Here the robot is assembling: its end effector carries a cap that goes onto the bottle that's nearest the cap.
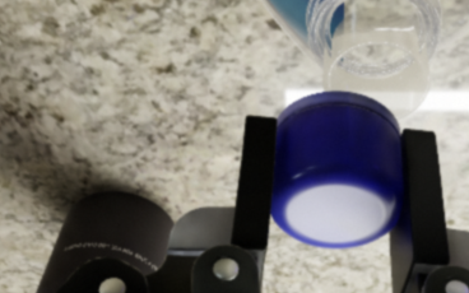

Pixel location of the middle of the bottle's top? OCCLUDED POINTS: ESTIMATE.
[376, 83]
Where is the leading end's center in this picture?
[336, 137]
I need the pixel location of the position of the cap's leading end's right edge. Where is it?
[401, 136]
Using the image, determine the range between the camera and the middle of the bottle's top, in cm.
17.4 cm
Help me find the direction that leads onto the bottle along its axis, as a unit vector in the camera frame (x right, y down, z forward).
[0.04, -0.65, 0.76]
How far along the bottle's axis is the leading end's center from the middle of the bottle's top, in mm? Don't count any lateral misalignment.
6.4 mm
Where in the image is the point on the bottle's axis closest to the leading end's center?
[377, 100]
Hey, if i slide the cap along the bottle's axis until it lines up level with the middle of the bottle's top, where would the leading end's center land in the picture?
[336, 120]
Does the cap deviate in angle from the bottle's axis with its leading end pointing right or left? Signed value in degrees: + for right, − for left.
0
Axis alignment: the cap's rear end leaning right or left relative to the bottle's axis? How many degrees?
0°
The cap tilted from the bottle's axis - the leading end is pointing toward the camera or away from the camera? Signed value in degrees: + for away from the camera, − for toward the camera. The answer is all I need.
-5
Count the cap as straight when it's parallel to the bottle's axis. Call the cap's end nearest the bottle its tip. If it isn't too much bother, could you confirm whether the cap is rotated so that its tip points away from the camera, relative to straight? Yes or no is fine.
No
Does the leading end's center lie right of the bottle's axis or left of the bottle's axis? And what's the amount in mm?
9.5 mm left
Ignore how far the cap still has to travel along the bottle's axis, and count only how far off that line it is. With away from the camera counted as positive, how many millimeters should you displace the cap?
-11.3 mm
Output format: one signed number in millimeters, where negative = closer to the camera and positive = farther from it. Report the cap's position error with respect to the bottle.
11.3
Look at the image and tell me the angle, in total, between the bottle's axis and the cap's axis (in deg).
5
